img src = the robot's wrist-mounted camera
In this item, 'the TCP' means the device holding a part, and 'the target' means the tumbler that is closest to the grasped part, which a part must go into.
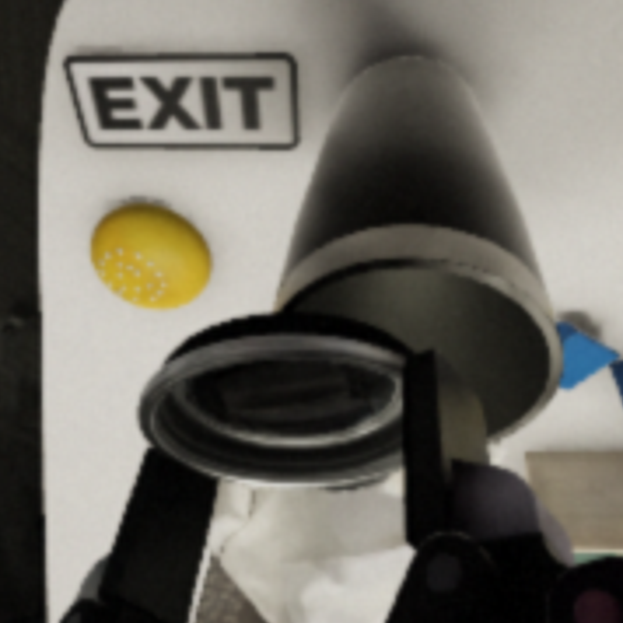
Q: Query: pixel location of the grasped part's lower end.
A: [292, 387]
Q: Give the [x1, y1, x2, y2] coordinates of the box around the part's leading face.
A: [160, 308, 427, 442]
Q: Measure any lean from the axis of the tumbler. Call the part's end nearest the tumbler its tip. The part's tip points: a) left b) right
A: a
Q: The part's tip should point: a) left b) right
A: b
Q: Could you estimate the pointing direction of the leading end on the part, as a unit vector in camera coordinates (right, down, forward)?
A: [0.01, -0.76, 0.65]
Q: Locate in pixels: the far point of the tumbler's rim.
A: [393, 449]
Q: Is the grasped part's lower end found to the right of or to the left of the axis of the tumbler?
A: Left
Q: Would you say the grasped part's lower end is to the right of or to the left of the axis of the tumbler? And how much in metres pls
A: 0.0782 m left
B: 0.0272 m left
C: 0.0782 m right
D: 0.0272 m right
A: B
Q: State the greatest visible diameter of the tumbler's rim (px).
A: 274
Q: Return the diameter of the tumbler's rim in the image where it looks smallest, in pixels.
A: 181
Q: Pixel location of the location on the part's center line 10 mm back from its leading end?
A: [292, 425]
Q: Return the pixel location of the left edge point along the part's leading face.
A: [162, 388]
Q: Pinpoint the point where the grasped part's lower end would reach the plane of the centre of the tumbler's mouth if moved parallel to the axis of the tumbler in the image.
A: [296, 364]
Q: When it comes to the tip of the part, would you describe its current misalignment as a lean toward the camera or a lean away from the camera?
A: Toward
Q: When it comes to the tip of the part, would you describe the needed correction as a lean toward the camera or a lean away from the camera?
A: Away
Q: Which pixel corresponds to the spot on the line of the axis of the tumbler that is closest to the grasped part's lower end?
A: [407, 395]
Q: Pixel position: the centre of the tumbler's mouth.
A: [406, 371]
